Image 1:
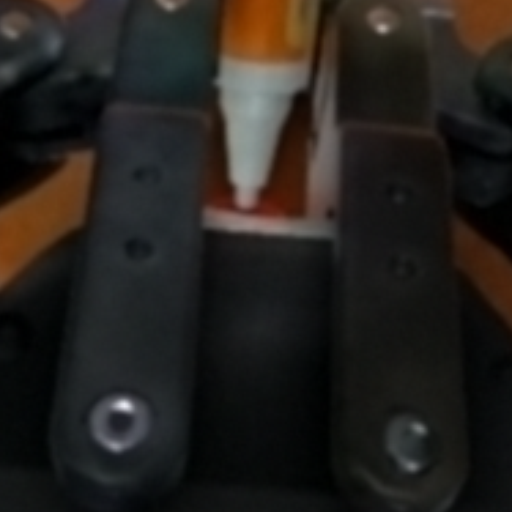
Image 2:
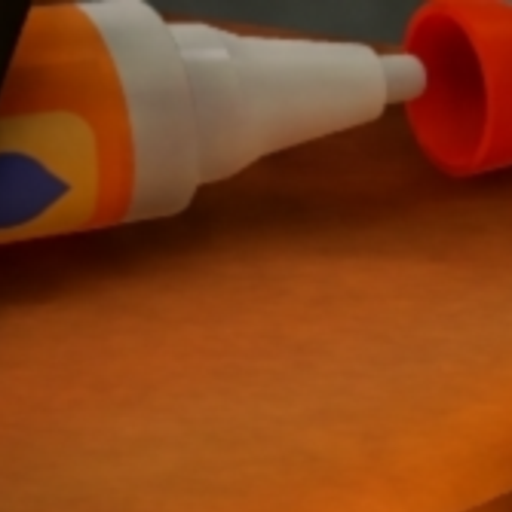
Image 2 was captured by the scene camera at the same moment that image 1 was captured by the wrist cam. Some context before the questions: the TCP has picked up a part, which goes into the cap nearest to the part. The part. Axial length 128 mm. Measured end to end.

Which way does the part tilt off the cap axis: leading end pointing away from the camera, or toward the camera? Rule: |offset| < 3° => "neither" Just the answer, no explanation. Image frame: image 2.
neither
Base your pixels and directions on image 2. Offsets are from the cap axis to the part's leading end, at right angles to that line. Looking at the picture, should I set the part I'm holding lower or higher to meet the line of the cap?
lower
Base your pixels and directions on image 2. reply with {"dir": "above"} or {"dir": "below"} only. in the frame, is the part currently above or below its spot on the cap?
{"dir": "above"}
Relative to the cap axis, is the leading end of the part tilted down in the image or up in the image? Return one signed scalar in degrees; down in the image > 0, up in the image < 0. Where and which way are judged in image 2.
0
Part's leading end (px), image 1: (245, 206)
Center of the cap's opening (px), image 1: (245, 215)
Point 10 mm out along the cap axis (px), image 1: (250, 164)
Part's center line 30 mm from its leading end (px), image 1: (260, 44)
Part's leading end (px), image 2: (420, 75)
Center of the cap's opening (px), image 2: (445, 90)
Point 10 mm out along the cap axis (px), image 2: (342, 104)
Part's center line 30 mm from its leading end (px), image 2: (75, 118)
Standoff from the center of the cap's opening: 2.5 mm
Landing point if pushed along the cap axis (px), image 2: (445, 72)
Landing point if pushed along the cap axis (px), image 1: (244, 219)
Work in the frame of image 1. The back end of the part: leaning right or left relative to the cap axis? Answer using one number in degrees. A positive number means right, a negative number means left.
0
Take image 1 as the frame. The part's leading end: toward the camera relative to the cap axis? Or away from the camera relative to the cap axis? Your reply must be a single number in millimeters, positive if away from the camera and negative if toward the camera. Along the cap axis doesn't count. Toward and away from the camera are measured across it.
-1.6
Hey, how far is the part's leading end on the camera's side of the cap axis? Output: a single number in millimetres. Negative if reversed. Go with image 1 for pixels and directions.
+1.6
